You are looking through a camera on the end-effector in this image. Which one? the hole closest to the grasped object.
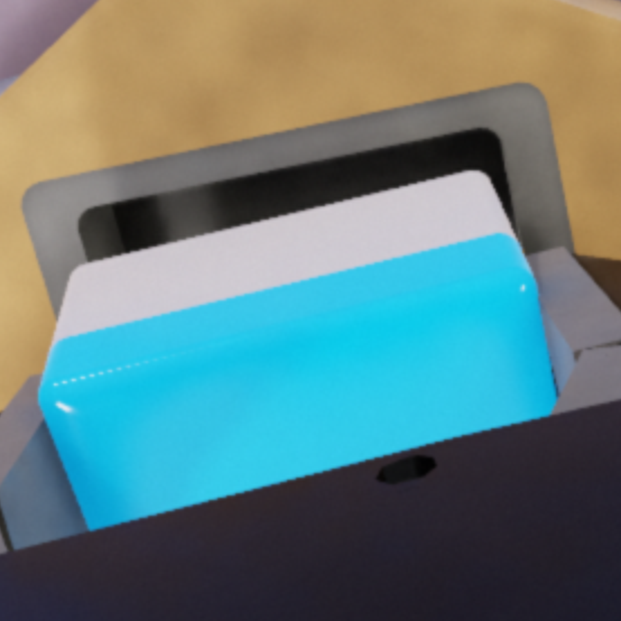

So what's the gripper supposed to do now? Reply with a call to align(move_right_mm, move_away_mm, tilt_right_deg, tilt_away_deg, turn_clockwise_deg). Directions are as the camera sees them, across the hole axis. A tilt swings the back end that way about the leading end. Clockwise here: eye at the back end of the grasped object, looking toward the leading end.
align(0.2, 0.0, -8, -5, 0)
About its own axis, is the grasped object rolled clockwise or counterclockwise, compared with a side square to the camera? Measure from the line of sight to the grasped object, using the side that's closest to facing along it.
Counterclockwise
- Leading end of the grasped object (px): [312, 341]
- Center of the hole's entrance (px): [318, 314]
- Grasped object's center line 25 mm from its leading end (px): [323, 464]
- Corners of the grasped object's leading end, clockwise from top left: [65, 264], [486, 162], [537, 412], [153, 504]
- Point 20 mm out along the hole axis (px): [305, 383]
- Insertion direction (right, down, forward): [0.03, -0.28, 0.96]
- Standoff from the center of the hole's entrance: 9 mm
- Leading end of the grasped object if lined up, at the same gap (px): [313, 341]
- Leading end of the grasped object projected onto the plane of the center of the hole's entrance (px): [317, 314]
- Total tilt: 10°
